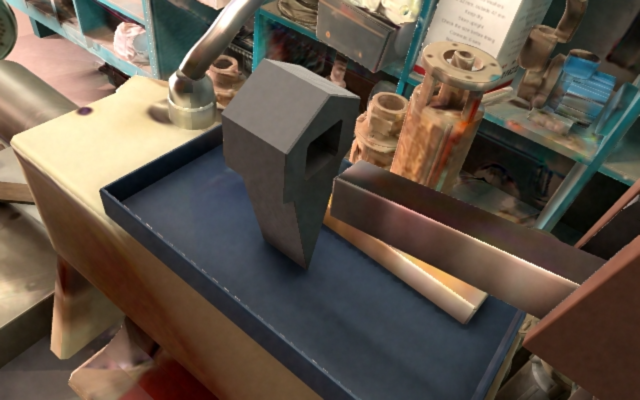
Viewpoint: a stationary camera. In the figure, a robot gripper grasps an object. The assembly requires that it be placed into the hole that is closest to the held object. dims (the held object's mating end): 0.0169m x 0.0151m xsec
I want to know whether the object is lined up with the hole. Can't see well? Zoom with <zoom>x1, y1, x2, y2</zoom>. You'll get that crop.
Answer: <zoom>220, 50, 530, 360</zoom>
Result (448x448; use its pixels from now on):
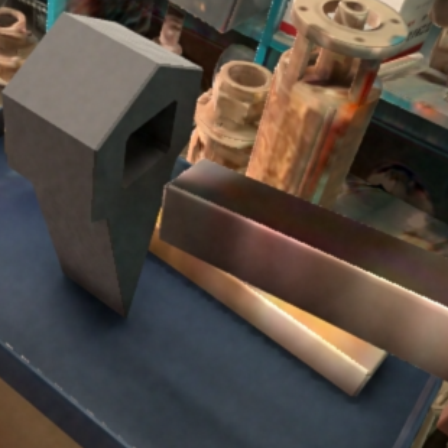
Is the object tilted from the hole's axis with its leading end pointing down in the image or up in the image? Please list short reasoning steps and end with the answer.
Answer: Leading end at (178, 197)
50 mm back along its center line: (395, 296)
If it were straight, that would be at (381, 322)
The difference has a component of 30.2 px up in the image
At about 5.16 px/mm, that's 30.2 / 5.16 = 5.9 mm
Its back end leans asin(5.9 / 50) = 7° that way, so its leading end points down in the image
=> Down
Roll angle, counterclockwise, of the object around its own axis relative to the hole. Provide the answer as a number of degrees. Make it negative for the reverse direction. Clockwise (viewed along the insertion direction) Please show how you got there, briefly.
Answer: Across its leading end, its midline runs from (174, 224) to (182, 168)
Matched to the hole, that would run from (177, 221) to (178, 171)
So it's rolled about 11° clockwise
=> -11
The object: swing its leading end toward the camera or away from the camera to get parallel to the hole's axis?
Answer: Toward
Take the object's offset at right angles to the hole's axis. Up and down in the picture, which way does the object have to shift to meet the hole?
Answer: Up
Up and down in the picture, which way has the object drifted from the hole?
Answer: Down
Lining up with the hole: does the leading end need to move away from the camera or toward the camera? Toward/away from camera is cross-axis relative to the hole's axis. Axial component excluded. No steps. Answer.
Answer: Toward
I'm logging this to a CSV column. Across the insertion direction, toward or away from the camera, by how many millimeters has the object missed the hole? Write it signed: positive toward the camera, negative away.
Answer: -6.3
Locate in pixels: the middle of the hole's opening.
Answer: (149, 145)
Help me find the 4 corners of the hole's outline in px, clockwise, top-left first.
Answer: (126, 137), (178, 97), (169, 151), (121, 192)
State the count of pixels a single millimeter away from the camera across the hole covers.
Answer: 1.8
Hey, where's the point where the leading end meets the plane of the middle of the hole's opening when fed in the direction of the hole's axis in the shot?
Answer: (143, 175)
